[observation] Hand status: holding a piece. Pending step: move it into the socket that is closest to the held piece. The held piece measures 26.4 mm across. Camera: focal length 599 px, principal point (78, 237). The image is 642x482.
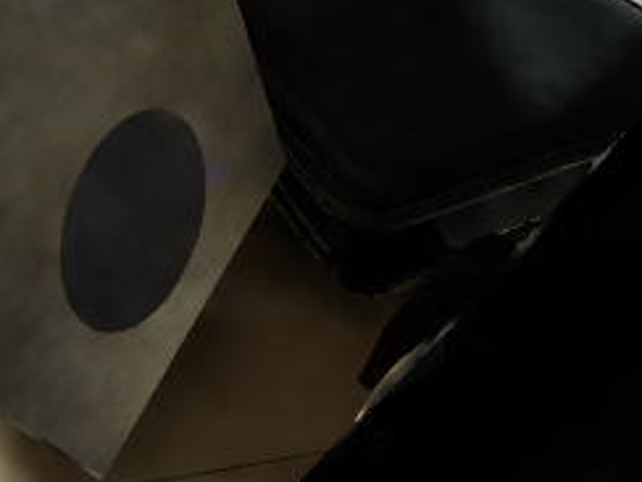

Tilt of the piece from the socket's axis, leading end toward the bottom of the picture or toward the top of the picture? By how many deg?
up, 17°
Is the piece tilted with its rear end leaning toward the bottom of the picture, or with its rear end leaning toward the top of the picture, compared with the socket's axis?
down
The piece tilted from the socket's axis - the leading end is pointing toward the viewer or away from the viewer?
away
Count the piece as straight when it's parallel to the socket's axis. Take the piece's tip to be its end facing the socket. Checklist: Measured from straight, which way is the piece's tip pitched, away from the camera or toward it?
The tip is pitched 4° away from the camera.
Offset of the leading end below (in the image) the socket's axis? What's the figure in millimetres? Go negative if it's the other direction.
0.1
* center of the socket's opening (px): (141, 225)
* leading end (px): (426, 316)
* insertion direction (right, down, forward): [-0.72, -0.26, 0.65]
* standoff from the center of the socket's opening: 32.7 mm
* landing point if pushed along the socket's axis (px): (143, 226)
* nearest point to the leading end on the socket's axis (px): (425, 314)
